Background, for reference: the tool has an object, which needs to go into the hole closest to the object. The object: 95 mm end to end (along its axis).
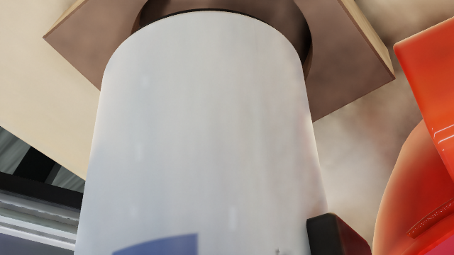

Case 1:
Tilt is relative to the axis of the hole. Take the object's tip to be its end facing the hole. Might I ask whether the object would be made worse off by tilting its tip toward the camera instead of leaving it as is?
Yes
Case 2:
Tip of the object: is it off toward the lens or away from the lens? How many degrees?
Toward the lens, 12°
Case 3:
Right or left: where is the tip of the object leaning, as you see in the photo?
left
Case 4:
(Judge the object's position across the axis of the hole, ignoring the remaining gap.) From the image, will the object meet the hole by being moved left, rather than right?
No
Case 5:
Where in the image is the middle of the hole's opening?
(218, 58)
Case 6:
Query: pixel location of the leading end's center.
(202, 81)
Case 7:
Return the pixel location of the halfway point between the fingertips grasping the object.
(208, 241)
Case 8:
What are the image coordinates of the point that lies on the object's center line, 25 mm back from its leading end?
(204, 139)
